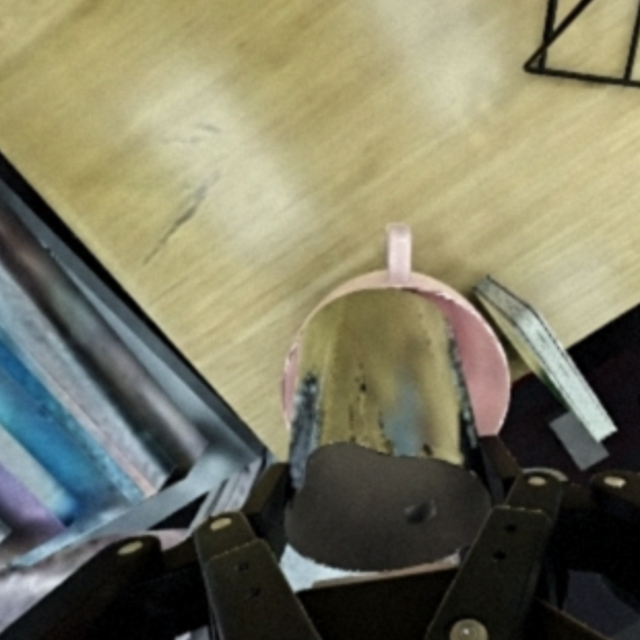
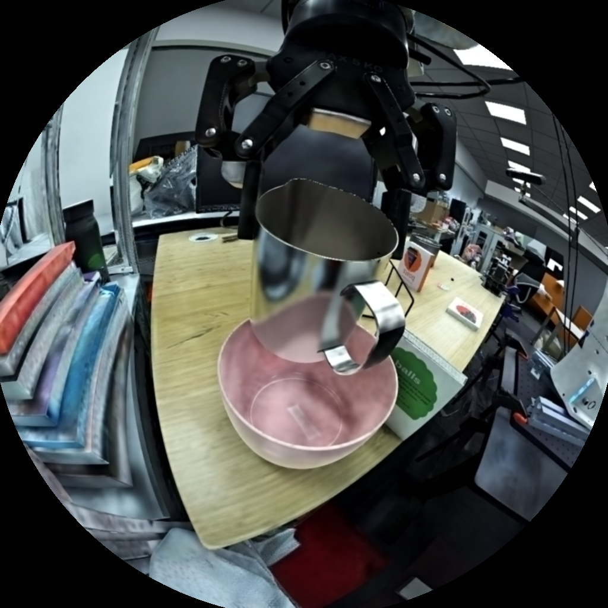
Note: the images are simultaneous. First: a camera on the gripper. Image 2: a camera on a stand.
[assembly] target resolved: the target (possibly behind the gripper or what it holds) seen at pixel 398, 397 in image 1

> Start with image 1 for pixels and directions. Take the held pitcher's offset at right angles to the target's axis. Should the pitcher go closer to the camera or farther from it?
Farther
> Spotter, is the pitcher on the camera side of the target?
Yes
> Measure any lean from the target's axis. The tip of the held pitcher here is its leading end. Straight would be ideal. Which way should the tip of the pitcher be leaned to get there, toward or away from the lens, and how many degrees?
Away from the lens, 19°
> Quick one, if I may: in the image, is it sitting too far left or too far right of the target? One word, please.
left
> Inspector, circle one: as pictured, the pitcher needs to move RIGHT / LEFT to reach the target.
Right
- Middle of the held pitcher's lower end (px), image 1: (379, 354)
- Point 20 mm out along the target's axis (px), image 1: (400, 415)
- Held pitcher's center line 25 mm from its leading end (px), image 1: (382, 391)
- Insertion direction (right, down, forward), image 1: [-0.09, -0.27, 0.96]
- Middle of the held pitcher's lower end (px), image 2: (302, 313)
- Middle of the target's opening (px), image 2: (312, 360)
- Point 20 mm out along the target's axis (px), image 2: (317, 338)
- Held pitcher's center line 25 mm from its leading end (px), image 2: (308, 292)
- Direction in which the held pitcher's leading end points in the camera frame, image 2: [-0.16, 0.59, 0.79]
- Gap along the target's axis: 14.8 mm
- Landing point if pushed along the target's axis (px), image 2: (299, 328)
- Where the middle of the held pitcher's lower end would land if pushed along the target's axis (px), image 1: (379, 344)
